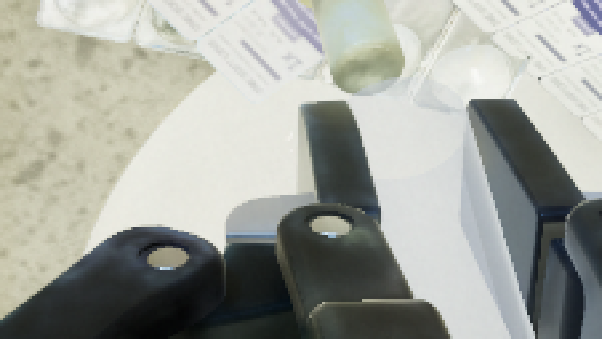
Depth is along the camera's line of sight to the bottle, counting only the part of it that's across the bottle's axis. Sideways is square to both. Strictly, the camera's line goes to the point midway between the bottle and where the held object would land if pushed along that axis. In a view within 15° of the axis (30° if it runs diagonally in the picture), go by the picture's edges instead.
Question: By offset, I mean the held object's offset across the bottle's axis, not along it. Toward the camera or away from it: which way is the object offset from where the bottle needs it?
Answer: Away
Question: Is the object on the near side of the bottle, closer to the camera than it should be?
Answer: No
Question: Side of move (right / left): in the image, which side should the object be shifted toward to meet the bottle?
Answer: Left
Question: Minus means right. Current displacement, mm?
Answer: -1.5 mm
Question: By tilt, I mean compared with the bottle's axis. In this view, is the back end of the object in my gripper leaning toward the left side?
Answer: Yes
